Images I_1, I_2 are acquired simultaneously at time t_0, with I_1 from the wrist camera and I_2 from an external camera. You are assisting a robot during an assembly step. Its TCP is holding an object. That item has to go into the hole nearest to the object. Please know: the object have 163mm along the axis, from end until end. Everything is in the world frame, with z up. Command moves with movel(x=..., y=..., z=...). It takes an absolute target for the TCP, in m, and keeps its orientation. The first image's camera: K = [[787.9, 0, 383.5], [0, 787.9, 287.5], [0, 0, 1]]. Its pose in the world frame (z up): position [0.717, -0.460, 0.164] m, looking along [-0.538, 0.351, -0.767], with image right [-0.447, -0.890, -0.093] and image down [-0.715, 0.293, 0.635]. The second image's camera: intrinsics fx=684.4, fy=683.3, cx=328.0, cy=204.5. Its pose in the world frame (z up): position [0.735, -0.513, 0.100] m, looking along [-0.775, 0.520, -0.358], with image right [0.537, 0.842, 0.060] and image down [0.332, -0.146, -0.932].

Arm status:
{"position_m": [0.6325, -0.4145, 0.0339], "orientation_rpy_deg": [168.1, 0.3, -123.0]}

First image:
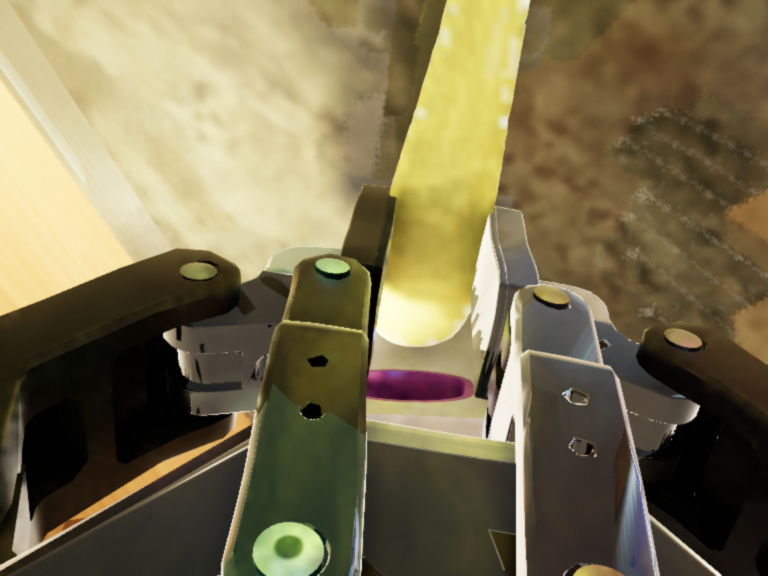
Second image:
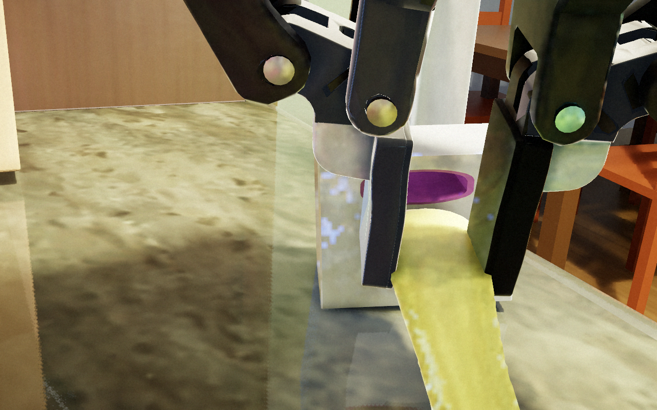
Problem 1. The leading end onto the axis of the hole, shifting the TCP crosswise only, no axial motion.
movel(x=0.6327, y=-0.4141, z=0.0372)
